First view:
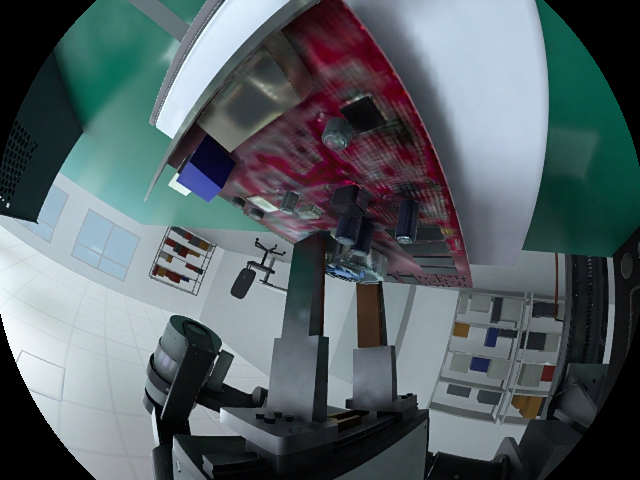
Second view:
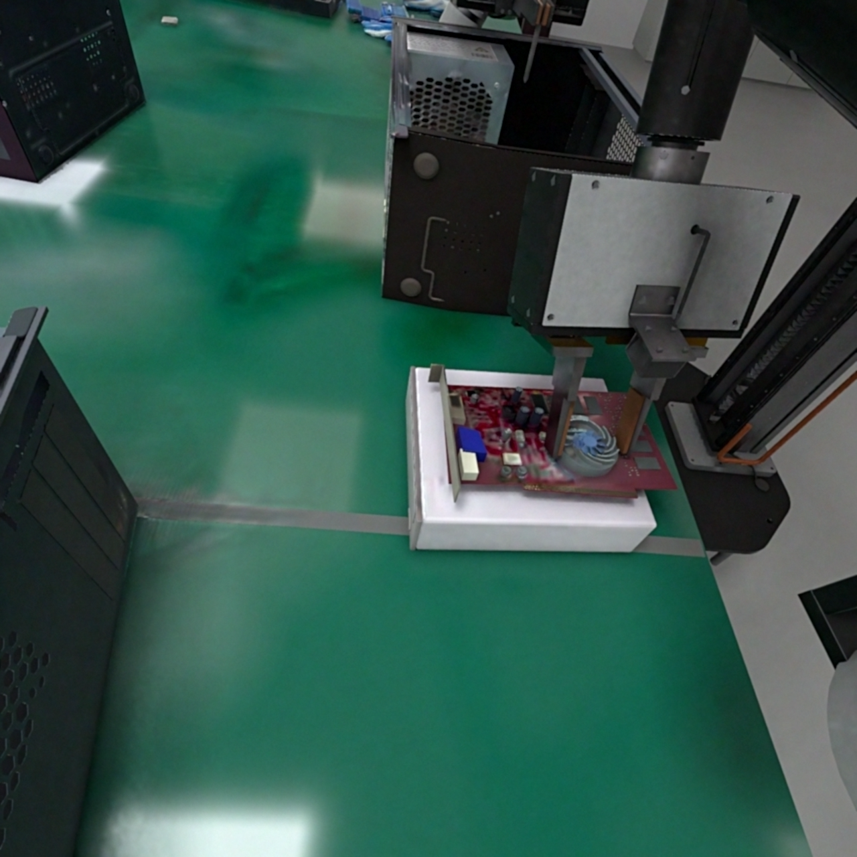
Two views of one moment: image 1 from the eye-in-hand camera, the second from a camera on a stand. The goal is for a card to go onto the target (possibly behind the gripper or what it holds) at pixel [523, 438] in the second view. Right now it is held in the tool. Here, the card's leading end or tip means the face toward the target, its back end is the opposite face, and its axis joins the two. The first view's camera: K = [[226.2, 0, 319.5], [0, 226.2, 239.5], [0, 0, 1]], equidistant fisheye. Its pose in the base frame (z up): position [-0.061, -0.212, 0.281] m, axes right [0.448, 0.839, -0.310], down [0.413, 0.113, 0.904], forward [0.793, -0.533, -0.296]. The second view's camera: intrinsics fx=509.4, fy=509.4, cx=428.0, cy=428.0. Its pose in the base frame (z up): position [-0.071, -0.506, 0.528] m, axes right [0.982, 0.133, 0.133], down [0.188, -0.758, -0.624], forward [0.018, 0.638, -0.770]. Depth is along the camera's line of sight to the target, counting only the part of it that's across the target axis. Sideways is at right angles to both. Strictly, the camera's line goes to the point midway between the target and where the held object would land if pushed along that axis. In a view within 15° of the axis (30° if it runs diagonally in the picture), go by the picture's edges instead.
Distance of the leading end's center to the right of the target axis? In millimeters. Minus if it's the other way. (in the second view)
16.9
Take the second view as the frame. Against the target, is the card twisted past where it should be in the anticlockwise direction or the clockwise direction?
anticlockwise
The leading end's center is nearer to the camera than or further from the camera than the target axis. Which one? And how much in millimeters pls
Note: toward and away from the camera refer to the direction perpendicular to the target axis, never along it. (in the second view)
Nearer, 0.5 mm
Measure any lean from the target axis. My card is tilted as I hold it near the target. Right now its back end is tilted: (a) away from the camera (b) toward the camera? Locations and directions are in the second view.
a
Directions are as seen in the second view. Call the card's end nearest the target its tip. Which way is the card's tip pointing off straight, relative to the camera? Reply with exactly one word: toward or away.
toward
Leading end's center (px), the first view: (347, 232)
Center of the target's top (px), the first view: (356, 188)
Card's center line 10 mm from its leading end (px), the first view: (342, 252)
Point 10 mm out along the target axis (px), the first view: (350, 208)
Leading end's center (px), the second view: (549, 437)
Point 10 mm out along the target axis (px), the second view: (527, 430)
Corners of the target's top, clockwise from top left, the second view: (410, 365), (603, 377), (657, 525), (416, 520)
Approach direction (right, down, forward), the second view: [-0.13, 0.62, 0.77]
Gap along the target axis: 13.6 mm
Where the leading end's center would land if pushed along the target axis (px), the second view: (543, 448)
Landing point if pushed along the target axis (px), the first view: (355, 207)
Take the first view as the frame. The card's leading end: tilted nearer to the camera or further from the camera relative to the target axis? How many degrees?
Further, 0.9 degrees
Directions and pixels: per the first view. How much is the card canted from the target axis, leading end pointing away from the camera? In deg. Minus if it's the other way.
0.9
